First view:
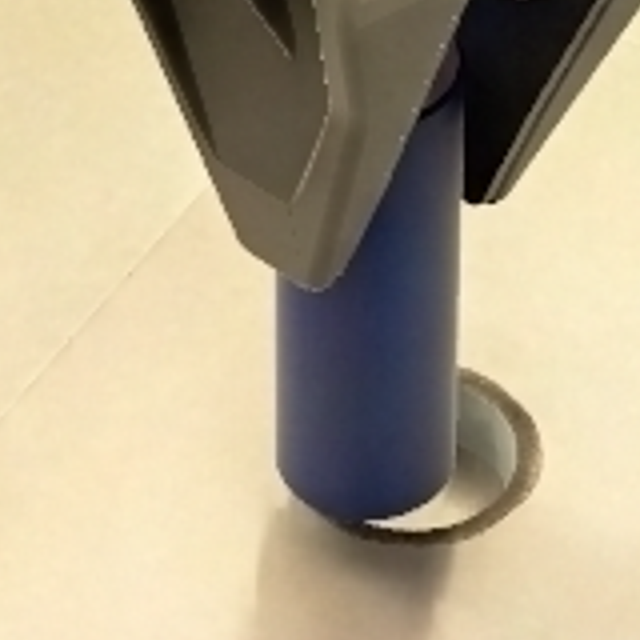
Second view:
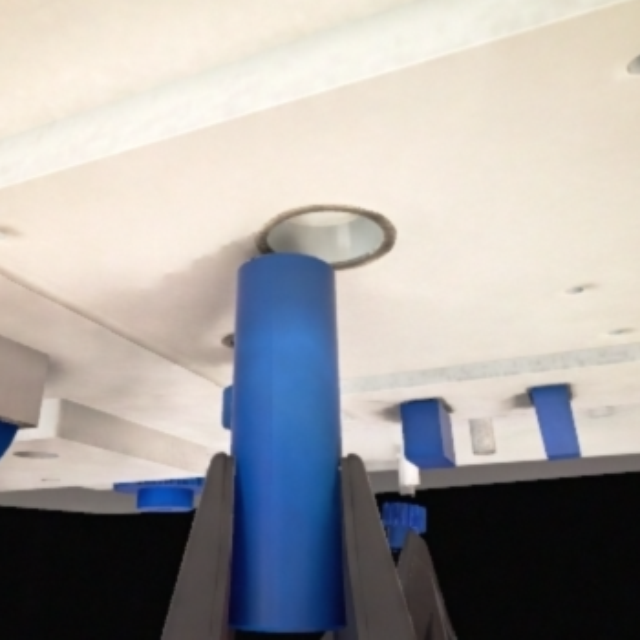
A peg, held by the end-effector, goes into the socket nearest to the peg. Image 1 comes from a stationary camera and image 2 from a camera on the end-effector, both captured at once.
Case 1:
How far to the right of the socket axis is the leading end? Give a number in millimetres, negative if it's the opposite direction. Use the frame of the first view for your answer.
-4.0

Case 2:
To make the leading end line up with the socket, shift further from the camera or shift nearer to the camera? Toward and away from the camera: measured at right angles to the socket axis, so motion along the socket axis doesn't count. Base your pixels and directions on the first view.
Further

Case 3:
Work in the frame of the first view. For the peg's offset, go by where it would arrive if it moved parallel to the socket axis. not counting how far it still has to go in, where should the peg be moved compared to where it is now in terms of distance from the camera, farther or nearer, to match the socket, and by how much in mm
farther, 5.0 mm

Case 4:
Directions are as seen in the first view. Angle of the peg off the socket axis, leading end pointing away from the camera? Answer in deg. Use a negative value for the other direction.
+1
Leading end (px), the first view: (365, 457)
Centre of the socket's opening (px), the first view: (411, 452)
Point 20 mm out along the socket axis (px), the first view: (414, 294)
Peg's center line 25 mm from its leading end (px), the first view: (367, 259)
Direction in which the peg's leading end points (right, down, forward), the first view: [-0.07, 0.61, 0.79]
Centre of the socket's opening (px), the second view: (324, 241)
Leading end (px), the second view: (285, 272)
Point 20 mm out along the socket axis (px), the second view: (329, 362)
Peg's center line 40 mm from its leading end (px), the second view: (286, 547)
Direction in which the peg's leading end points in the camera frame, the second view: [0.01, -0.91, 0.42]
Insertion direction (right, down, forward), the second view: [0.00, -0.90, 0.43]
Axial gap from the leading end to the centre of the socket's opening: 4.8 mm
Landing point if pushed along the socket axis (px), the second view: (285, 246)
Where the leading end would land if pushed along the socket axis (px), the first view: (364, 494)
